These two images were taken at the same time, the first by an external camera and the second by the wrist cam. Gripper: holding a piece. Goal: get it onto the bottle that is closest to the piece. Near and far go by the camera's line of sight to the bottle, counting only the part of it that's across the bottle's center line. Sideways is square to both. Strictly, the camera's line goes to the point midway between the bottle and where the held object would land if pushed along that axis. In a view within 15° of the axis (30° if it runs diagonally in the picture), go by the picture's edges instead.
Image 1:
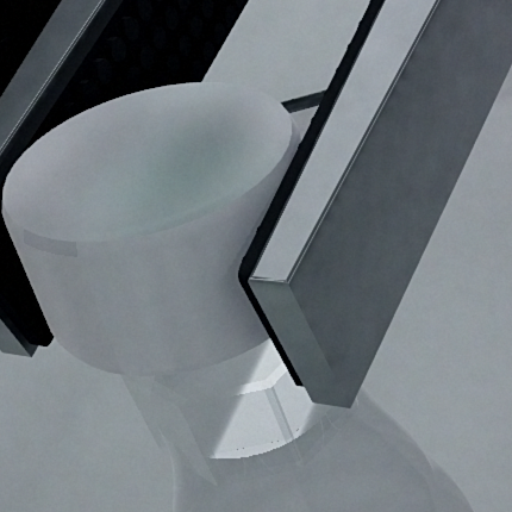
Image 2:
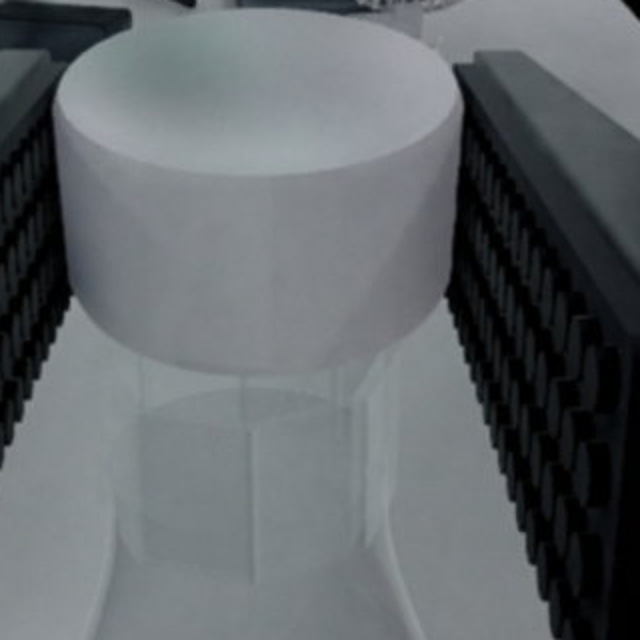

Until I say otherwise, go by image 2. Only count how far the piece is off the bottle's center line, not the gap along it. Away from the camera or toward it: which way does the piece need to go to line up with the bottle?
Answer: toward

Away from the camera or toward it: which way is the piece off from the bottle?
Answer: away

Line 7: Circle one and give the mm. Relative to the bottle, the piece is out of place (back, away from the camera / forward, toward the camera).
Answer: Back, away from the camera, 1.7 mm

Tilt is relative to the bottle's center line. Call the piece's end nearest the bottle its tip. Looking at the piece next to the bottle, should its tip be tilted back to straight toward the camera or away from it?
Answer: Its tip should be tilted back toward the camera.

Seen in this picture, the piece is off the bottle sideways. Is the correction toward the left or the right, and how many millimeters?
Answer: Toward the left, 1.6 mm

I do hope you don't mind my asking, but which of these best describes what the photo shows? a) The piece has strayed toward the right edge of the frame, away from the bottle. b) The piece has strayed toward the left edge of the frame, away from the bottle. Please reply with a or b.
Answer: a
